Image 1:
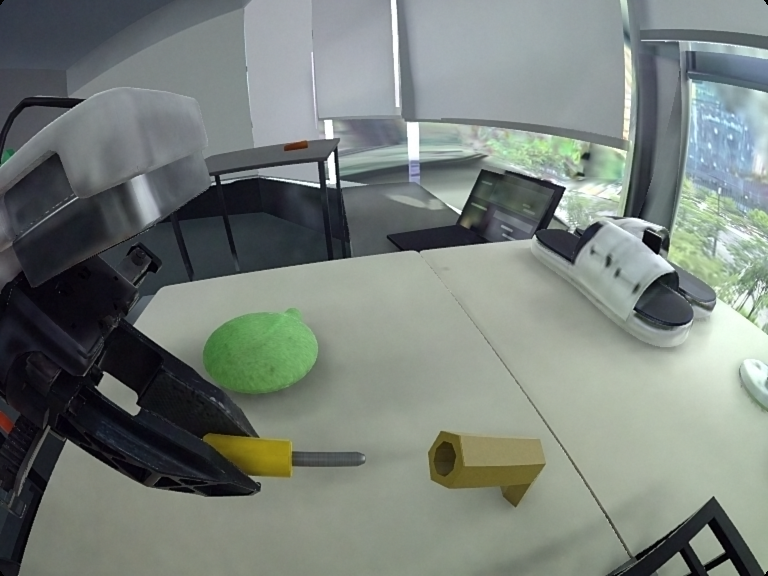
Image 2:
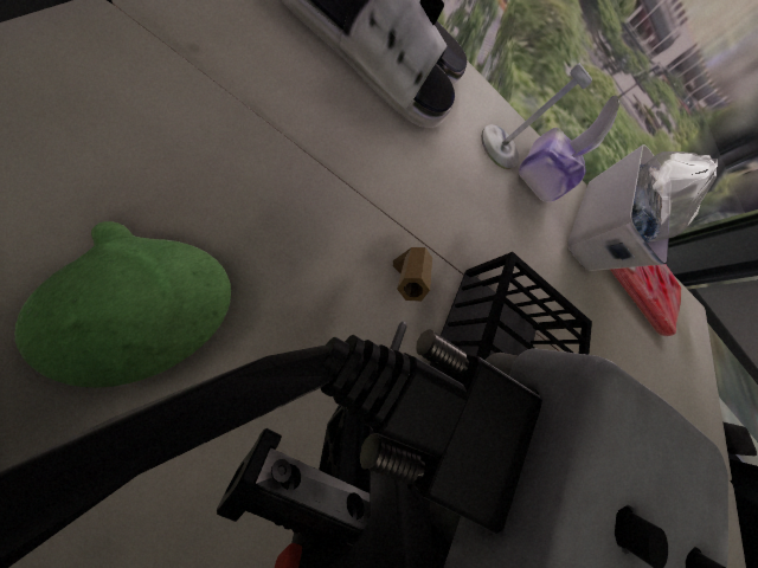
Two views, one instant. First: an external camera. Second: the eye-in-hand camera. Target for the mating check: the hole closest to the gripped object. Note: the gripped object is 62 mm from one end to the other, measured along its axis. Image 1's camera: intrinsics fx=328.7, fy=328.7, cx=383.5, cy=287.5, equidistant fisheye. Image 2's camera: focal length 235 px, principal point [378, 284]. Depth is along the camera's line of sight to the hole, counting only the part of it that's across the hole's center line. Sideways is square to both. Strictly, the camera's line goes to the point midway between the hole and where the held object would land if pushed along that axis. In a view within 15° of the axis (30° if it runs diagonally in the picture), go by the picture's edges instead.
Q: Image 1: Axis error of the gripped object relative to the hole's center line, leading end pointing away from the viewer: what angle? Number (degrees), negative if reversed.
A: -12.6
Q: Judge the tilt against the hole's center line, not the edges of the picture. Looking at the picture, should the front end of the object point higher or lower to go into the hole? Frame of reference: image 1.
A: lower
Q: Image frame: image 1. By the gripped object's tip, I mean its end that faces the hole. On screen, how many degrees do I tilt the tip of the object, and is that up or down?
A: 9.0°, down
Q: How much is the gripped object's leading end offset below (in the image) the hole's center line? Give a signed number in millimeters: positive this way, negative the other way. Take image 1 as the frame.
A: 2.6
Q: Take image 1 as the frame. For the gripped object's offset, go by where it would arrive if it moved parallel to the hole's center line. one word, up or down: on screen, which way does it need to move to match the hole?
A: up
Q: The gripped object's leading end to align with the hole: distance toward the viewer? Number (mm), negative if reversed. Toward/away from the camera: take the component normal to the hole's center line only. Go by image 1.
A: 3.7
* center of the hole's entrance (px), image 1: [444, 458]
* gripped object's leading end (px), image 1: [364, 458]
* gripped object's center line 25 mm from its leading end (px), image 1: [299, 459]
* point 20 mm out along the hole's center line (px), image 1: [403, 456]
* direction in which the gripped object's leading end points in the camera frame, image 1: [0.97, 0.07, 0.23]
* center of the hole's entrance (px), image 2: [413, 290]
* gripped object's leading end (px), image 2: [404, 322]
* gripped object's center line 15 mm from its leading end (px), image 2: [397, 340]
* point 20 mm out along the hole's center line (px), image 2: [410, 305]
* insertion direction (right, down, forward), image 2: [0.22, -0.58, 0.79]
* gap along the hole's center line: 34.9 mm
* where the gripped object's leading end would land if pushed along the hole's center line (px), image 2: [409, 293]
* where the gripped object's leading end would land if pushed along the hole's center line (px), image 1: [438, 464]
